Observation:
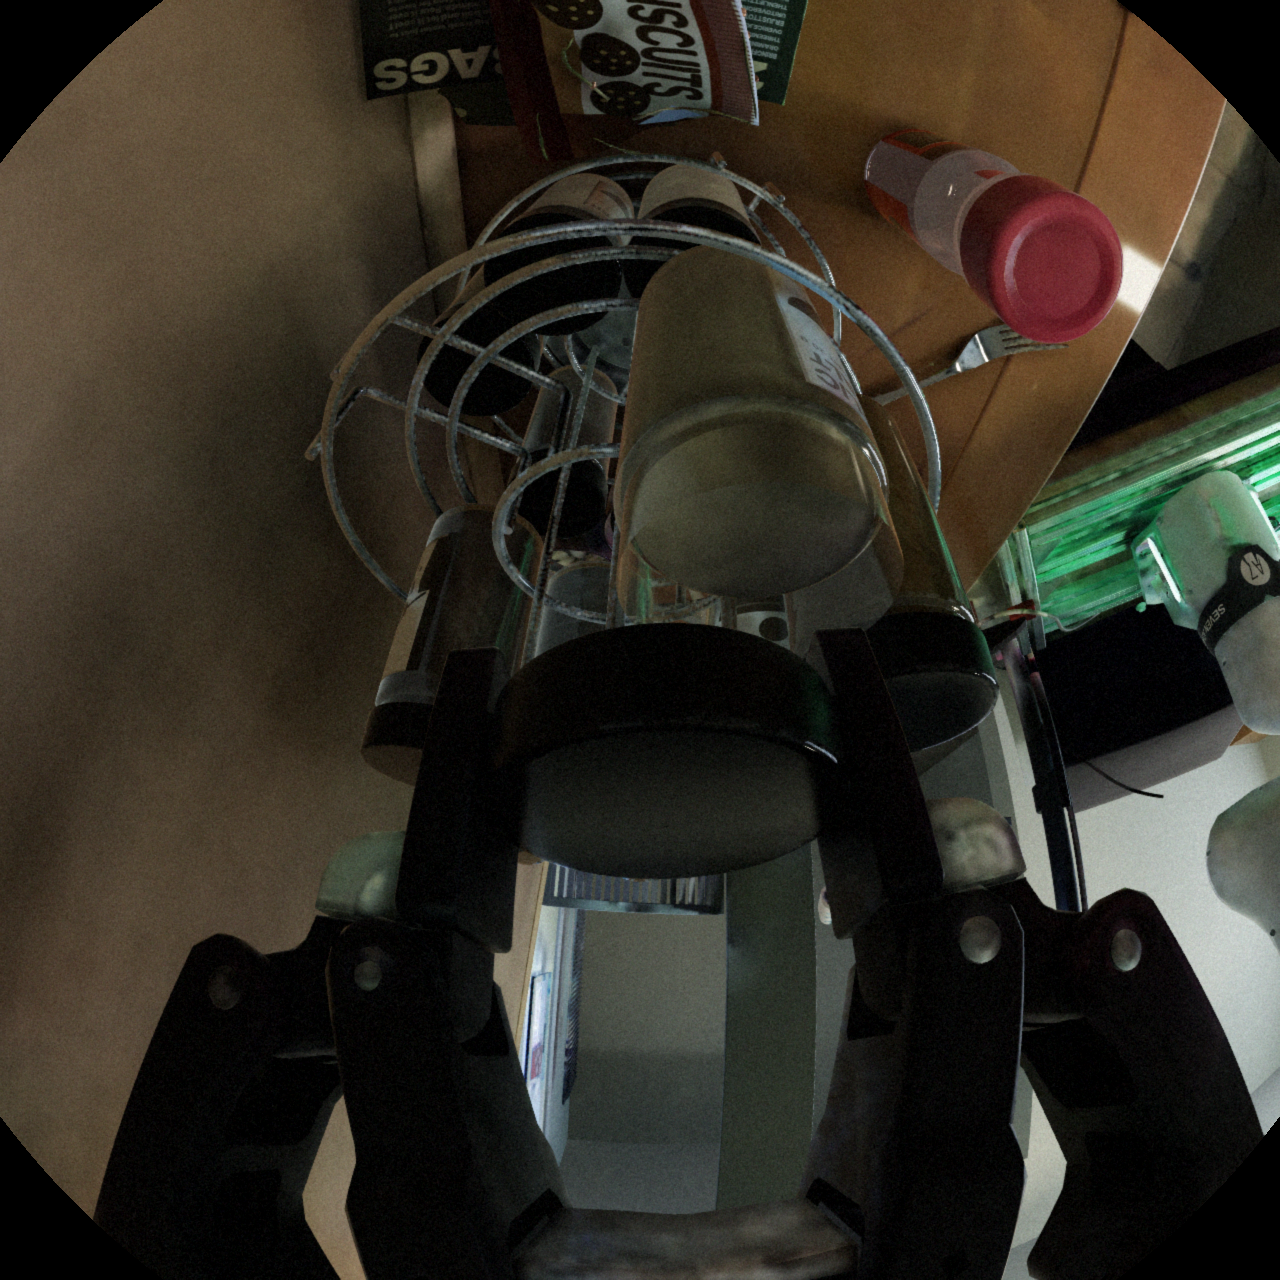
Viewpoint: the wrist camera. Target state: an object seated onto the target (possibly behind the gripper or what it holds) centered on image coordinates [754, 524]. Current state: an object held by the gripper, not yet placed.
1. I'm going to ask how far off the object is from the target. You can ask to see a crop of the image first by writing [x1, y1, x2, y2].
[320, 260, 1050, 990]
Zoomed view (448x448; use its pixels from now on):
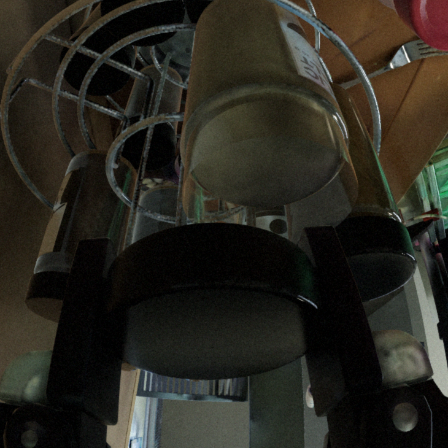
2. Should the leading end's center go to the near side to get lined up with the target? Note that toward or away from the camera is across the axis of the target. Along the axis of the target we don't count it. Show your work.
Leading end at [211, 294], target at [266, 162]
Gap along the axis ≈ 31.3 mm
Pushed straight on, it lands at [214, 183]
Its miss has a component of 19.3 px to the far side
Scale that way ≈ 2.65 px/mm
Offset = 19.3 / 2.65 = 7.3 mm
Answer: Yes
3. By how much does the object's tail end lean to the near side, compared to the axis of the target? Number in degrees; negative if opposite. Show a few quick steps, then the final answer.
Leading end at [211, 294]
10 mm back along its center line: [212, 336]
If it were straight, that would be at [209, 339]
The difference has a component of 2.2 px to the near side
At about 1.33 px/mm, that's 2.2 / 1.33 = 1.7 mm
Its tail end leans asin(1.7 / 10) = 10° that way, so its leading end points to the far side
Answer: 10
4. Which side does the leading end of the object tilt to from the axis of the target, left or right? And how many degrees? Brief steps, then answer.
Leading end at [211, 294]
10 mm back along its center line: [212, 336]
If it were straight, that would be at [209, 339]
The difference has a component of 3.4 px right
At about 4.93 px/mm, that's 3.4 / 4.93 = 0.7 mm
Its tail end leans asin(0.7 / 10) = 4° that way, so its leading end points left
Answer: Left, 4°
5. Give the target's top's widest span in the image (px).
149 px
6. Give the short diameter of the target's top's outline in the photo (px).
106 px
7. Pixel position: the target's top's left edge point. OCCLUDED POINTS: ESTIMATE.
[191, 165]
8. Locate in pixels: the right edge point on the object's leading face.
[313, 285]
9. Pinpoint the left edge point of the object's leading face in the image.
[111, 299]
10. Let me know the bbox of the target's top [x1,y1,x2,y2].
[191, 100, 340, 207]
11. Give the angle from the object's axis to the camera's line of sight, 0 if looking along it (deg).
58°
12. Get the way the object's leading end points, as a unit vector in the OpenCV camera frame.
[0.00, -0.74, 0.67]
